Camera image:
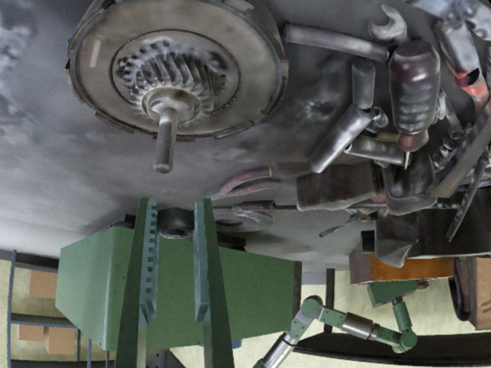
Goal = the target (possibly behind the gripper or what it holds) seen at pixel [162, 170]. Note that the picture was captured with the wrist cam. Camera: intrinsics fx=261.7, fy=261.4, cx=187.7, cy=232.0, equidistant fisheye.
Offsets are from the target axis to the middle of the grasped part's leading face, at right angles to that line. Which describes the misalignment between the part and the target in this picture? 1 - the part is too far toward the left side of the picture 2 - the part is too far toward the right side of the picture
2
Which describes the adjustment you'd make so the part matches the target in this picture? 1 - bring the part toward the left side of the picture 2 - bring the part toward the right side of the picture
1
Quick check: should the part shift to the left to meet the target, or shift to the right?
It should shift to the left.
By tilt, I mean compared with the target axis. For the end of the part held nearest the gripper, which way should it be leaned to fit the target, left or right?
left
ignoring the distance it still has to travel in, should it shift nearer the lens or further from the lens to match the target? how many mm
nearer the lens, 2 mm
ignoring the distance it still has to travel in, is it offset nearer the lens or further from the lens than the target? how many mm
further from the lens, 2 mm
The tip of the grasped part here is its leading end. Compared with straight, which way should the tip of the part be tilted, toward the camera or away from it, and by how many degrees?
Toward the camera, 8°
